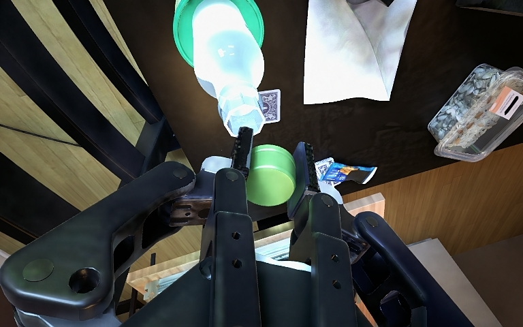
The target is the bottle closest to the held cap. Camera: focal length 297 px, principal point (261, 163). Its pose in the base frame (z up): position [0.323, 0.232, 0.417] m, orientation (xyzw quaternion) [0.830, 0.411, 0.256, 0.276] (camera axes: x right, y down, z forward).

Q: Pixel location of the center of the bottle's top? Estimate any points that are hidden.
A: (245, 122)
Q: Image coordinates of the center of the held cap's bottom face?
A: (268, 165)
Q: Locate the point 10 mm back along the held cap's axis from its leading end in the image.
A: (267, 179)
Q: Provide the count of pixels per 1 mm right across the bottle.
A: 1.9
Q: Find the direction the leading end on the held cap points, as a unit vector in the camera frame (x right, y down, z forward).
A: [0.06, -0.65, 0.76]
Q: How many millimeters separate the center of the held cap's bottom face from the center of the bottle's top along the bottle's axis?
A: 22.1 mm
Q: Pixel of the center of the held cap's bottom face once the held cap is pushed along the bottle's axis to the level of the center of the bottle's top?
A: (260, 139)
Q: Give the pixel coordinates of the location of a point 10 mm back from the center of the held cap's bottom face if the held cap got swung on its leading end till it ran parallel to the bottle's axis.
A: (272, 179)
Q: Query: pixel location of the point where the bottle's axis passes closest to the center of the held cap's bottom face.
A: (252, 148)
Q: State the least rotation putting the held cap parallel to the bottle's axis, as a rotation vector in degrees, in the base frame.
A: [-11, 10, 0]
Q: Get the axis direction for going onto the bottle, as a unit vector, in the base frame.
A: [0.00, 0.00, -1.00]
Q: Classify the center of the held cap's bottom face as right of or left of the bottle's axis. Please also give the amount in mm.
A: 5.1 mm right
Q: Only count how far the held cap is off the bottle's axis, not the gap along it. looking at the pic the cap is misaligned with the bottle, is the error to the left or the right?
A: to the right
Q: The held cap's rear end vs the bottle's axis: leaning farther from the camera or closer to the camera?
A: closer
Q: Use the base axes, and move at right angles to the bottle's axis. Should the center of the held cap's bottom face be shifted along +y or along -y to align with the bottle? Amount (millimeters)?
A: 0.3 mm +y
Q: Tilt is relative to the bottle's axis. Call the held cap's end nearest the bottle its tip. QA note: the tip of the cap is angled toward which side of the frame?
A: Right
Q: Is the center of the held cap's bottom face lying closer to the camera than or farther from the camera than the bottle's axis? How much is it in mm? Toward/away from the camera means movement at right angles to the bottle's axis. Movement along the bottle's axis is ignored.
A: 14.4 mm farther
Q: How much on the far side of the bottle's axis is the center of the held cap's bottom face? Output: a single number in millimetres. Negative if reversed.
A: 14.4
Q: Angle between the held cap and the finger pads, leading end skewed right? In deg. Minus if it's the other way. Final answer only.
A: 1
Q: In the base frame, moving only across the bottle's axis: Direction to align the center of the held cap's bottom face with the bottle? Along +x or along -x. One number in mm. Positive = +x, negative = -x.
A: -15.2
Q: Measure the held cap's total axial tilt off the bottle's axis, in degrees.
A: 15
